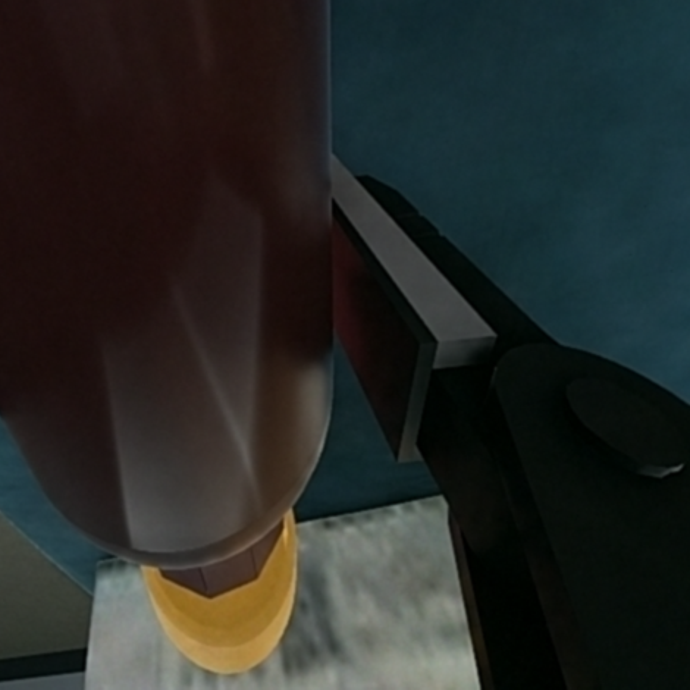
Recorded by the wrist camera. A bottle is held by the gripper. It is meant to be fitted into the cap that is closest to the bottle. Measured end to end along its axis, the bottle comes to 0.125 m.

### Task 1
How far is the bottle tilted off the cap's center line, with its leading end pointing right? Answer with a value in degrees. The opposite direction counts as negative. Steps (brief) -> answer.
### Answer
Leading end at (205, 472)
50 mm back along its center line: (168, 323)
If it were straight, that would be at (182, 317)
The difference has a component of 14.8 px left
At about 5.27 px/mm, that's 14.8 / 5.27 = 2.8 mm
Its rear end leans asin(2.8 / 50) = 3° that way, so its leading end points right
Answer: +3

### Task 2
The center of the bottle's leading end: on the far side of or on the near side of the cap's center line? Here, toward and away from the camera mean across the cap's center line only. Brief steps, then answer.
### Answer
Leading end at (205, 472), cap at (212, 509)
Gap along the axis ≈ 25.4 mm
Pushed straight in, it lands at (213, 528)
Its miss has a component of 19.5 px to the near side
Scale that way ≈ 5.23 px/mm
Offset = 19.5 / 5.23 = 3.7 mm
Answer: near side

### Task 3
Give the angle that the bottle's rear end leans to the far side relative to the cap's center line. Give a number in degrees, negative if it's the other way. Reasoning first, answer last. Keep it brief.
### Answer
Leading end at (205, 472)
50 mm back along its center line: (168, 323)
If it were straight, that would be at (182, 317)
The difference has a component of 3.6 px to the near side
At about 4.57 px/mm, that's 3.6 / 4.57 = 0.8 mm
Its rear end leans asin(0.8 / 50) = 1° that way, so its leading end points to the far side
Answer: -1

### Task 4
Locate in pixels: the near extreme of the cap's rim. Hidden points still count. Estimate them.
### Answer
(230, 628)

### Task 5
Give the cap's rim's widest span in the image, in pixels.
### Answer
201

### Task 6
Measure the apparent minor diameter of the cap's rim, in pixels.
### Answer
141

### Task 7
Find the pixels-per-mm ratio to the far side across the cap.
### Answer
5.0

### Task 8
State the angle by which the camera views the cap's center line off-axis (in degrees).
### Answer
22
